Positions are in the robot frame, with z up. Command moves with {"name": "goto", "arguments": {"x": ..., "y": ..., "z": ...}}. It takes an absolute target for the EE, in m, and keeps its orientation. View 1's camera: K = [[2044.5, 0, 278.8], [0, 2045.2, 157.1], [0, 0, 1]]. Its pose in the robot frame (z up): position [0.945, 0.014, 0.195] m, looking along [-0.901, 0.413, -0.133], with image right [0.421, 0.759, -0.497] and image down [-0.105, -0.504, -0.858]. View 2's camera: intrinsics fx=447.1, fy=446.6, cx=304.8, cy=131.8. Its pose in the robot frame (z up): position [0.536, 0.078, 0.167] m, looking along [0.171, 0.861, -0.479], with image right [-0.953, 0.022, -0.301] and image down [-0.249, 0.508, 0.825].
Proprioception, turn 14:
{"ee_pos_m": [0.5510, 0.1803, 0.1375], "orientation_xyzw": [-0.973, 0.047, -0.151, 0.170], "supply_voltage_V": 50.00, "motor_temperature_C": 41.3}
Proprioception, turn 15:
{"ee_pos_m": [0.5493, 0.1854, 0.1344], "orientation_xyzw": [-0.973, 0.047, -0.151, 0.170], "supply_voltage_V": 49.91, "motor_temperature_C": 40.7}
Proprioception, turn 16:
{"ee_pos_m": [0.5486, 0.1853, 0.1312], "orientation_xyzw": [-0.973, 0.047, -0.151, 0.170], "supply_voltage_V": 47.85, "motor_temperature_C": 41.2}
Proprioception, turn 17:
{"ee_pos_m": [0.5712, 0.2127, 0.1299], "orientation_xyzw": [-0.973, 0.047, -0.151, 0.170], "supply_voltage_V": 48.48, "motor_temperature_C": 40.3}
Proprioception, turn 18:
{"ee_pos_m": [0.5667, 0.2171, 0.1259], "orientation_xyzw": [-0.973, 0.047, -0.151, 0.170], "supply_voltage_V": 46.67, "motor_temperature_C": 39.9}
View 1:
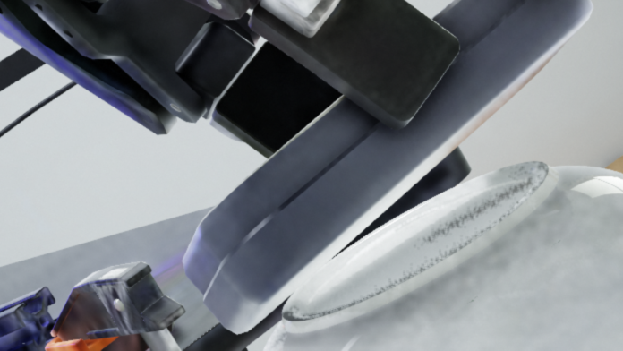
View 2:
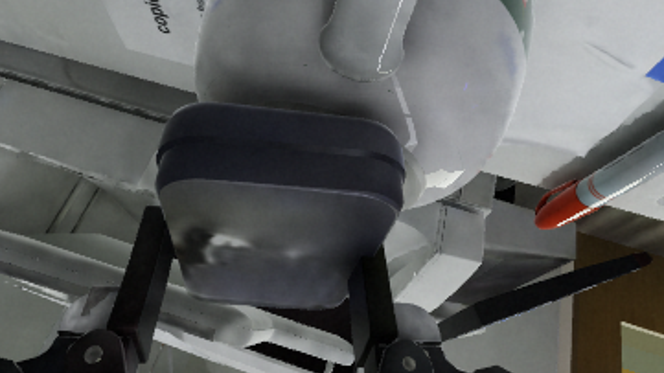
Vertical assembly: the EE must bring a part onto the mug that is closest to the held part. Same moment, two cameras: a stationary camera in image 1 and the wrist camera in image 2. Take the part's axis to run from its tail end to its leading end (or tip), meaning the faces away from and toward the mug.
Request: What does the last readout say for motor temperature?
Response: 39.9 C
